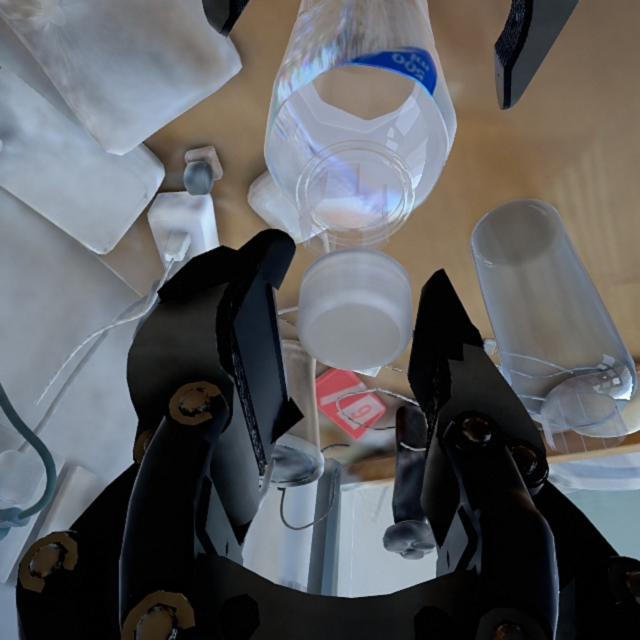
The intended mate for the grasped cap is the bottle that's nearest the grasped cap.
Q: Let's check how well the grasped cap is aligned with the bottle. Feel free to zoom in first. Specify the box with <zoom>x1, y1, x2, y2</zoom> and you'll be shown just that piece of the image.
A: <zoom>240, 70, 500, 330</zoom>
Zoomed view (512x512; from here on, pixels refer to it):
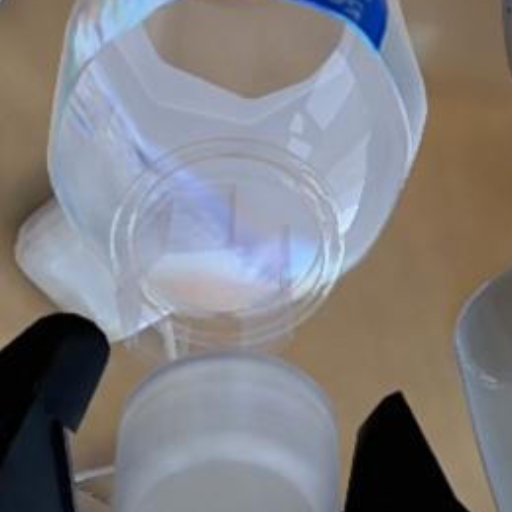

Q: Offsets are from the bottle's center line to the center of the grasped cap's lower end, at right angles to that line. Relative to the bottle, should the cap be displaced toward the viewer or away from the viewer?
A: Toward the viewer

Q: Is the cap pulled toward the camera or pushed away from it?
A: pushed

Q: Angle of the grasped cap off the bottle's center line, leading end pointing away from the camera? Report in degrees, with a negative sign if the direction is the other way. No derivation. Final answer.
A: 1

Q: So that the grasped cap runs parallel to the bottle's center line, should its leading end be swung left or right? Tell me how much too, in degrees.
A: 0 degrees

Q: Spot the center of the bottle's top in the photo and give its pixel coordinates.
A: (204, 317)

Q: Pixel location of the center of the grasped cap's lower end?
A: (227, 433)

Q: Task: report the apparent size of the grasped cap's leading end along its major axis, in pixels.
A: 218

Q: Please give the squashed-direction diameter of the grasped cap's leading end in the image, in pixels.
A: 160

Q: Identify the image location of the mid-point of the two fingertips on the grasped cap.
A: (226, 439)

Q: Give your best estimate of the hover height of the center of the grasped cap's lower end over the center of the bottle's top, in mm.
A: 6.7

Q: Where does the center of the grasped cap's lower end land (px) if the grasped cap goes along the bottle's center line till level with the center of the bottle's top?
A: (228, 401)
